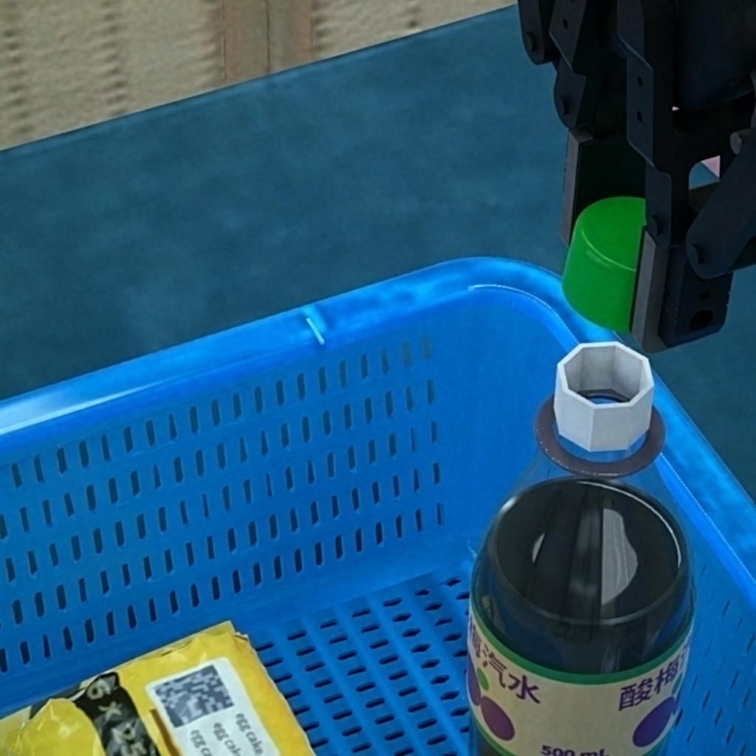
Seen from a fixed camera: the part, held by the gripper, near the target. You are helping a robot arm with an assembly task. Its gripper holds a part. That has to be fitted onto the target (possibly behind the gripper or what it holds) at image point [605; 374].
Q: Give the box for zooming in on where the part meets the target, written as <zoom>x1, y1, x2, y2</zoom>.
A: <zoom>386, 90, 756, 460</zoom>
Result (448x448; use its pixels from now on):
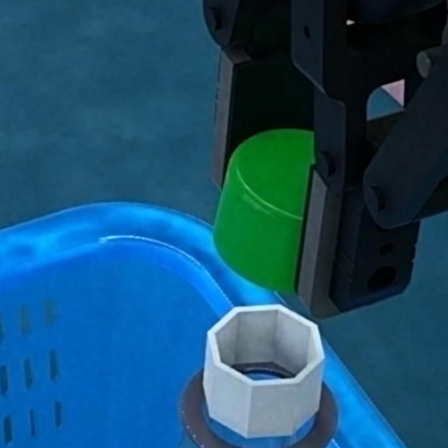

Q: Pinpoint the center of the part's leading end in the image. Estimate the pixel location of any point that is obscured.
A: [287, 245]

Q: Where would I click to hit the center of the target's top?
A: [265, 344]

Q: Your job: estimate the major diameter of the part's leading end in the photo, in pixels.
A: 151 px

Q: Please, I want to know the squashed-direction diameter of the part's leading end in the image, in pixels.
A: 94 px

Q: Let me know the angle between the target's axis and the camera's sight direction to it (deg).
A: 45.2°

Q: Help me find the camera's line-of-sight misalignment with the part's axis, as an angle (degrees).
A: 51.4°

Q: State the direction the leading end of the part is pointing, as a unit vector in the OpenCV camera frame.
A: [-0.14, 0.74, 0.66]

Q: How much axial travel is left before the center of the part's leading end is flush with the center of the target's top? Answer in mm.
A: 34.1 mm

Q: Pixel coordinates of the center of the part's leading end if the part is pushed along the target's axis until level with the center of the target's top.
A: [274, 363]

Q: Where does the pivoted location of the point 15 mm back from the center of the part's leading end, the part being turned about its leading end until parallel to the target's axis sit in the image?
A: [292, 190]

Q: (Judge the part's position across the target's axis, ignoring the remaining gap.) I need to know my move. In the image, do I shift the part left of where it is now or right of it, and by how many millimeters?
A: Left of it, 2.2 mm

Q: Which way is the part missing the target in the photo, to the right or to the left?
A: It's missing it to the right.

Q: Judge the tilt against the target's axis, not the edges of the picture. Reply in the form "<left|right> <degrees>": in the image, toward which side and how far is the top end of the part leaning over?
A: right 6.5

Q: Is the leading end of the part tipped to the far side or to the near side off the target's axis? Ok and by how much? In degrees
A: near side, 4.2°

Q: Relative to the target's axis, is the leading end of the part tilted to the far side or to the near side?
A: near side

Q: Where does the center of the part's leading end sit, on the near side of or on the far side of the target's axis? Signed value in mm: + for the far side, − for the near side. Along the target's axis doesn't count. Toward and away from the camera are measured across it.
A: -5.2
